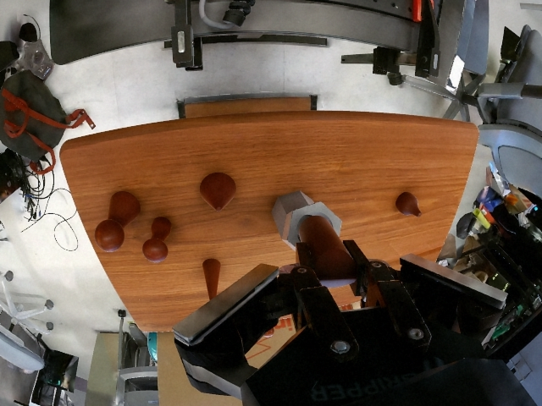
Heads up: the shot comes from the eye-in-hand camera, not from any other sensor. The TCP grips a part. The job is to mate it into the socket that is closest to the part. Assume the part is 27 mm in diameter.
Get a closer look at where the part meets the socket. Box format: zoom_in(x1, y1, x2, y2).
zoom_in(220, 140, 370, 290)
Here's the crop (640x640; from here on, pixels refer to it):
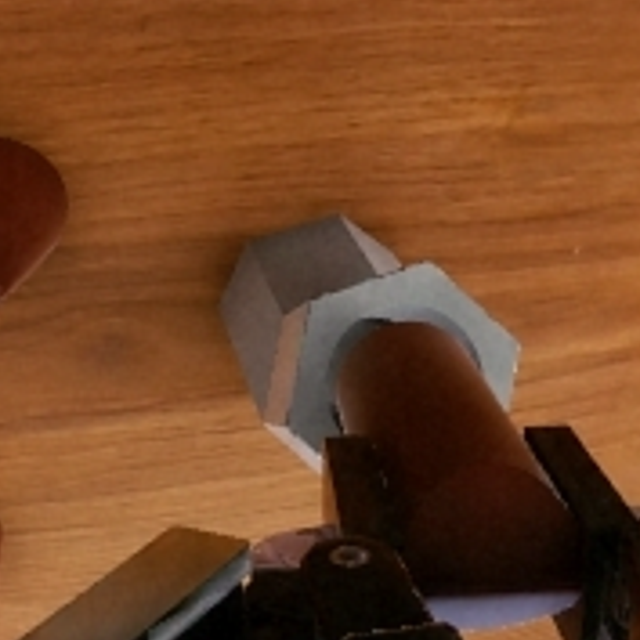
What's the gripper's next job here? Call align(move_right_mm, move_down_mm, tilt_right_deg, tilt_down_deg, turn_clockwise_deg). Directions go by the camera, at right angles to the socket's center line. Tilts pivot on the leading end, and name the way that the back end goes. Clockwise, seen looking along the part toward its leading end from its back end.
align(2.7, -0.8, 3, -22, 0)
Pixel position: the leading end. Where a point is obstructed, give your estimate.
(405, 388)
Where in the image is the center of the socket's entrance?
(406, 384)
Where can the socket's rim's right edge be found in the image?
(483, 383)
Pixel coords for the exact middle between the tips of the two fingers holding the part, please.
(444, 488)
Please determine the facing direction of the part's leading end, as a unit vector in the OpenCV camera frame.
[0.01, -0.25, 0.97]
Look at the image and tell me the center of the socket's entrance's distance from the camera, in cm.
21.9 cm
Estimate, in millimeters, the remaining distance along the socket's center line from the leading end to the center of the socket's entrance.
Can't tell exactly when looking along the axis: roughly 0 to 15 mm. A look from the side would settle it.
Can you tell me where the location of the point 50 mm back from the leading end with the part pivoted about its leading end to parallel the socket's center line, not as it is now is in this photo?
(483, 382)
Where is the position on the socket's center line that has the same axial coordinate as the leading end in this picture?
(419, 383)
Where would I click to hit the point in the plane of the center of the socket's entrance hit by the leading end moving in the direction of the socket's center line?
(393, 389)
